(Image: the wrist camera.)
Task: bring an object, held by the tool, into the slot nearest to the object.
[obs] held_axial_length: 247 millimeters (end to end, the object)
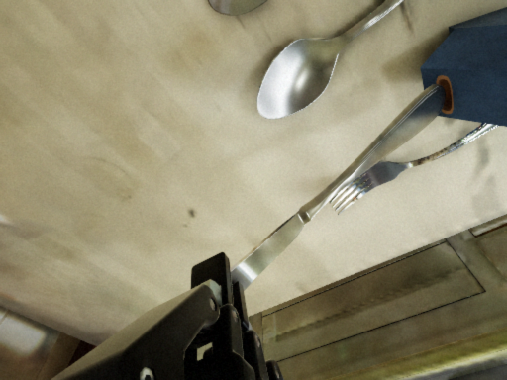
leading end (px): (442, 93)
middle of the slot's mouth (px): (444, 95)
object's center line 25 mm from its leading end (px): (414, 118)
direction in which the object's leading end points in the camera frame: [0.75, -0.65, 0.11]
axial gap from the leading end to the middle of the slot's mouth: 4.0 mm
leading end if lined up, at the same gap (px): (441, 100)
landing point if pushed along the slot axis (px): (446, 89)

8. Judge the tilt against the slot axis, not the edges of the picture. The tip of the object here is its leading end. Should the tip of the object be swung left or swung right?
It should be swung left.

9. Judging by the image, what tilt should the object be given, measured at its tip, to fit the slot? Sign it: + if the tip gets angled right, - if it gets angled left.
-7°

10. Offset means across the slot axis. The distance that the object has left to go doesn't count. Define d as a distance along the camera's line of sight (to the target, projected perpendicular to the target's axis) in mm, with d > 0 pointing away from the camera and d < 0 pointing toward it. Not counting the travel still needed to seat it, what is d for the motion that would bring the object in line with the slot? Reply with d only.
5.3

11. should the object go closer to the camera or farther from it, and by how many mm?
farther from the camera, 5.3 mm
